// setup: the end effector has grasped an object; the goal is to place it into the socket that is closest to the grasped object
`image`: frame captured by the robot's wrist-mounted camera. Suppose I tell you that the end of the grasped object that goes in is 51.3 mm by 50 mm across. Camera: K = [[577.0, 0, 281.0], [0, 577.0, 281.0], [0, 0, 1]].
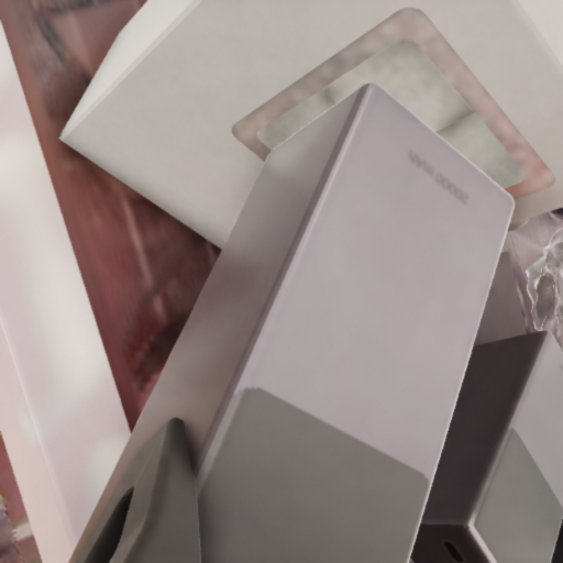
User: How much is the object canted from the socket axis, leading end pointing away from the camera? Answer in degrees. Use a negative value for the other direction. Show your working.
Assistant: If it were straight, the object would be seen about 48° from end-on
It's seen about 56° from end-on
Its back end leans 56 - 48 = 8° away from the camera, so its leading end points towards the camera
Answer: -8
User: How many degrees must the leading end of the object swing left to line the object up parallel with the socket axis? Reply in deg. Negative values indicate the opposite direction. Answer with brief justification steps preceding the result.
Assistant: Leading end at [386, 170]
50 mm back along its center line: [321, 333]
If it were straight, that would be at [356, 332]
The difference has a component of 35.3 px left
At about 4.22 px/mm, that's 35.3 / 4.22 = 8.4 mm
Its back end leans asin(8.4 / 50) = 10° that way, so its leading end points right
Answer: 10
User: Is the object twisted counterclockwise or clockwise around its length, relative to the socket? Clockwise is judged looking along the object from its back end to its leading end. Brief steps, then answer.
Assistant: Across its leading end, its midline runs from [315, 116] to [449, 219]
Matched to the socket, that would run from [325, 110] to [437, 221]
So it's rolled about 10° counterclockwise
Answer: Counterclockwise
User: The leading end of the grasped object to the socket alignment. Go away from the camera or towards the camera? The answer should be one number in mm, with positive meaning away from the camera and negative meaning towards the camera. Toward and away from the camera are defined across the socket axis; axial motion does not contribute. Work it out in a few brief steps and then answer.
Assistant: Leading end at [386, 170], socket at [387, 155]
Gap along the axis ≈ 5.9 mm
Pushed straight in, it lands at [388, 154]
Its miss has a component of 1.3 px towards the camera
Scale that way ≈ 2.54 px/mm
Offset = 1.3 / 2.54 = 0.5 mm
Answer: 0.5
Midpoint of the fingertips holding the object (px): [266, 482]
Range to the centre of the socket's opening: 16.8 cm
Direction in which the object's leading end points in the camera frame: [0.38, -0.86, 0.34]
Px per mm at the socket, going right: 3.6
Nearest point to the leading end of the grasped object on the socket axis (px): [384, 171]
